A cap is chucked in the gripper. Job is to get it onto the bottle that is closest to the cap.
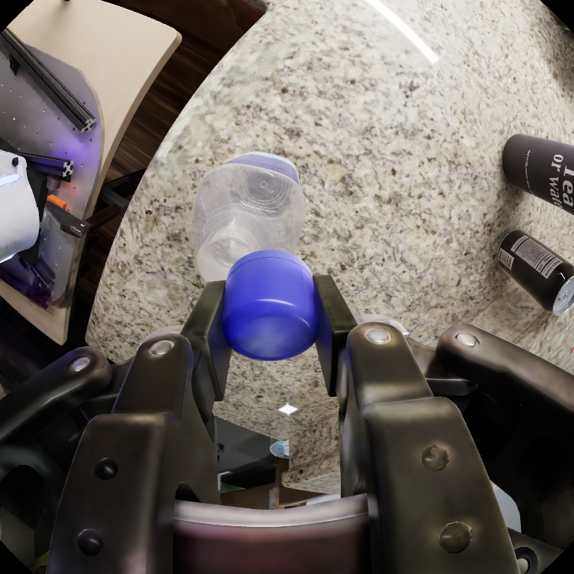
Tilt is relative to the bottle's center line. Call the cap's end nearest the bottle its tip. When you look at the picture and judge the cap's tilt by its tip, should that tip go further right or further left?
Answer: The tip should go further right.

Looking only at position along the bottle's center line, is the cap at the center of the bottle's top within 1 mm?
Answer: no
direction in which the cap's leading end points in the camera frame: [-0.06, -0.68, 0.73]
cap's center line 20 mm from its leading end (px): (270, 330)
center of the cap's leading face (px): (269, 285)
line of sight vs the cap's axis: 42 degrees
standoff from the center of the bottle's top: 10.5 mm
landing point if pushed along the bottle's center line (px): (271, 270)

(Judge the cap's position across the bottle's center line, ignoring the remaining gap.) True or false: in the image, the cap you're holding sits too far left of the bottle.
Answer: False

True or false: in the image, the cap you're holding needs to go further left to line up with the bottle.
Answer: True

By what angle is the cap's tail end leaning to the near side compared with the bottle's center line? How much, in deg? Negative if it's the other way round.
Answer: -9

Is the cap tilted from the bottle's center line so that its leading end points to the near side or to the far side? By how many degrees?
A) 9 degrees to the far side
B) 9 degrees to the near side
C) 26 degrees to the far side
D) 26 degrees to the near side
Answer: B
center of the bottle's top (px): (227, 265)
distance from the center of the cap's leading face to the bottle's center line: 17.3 mm
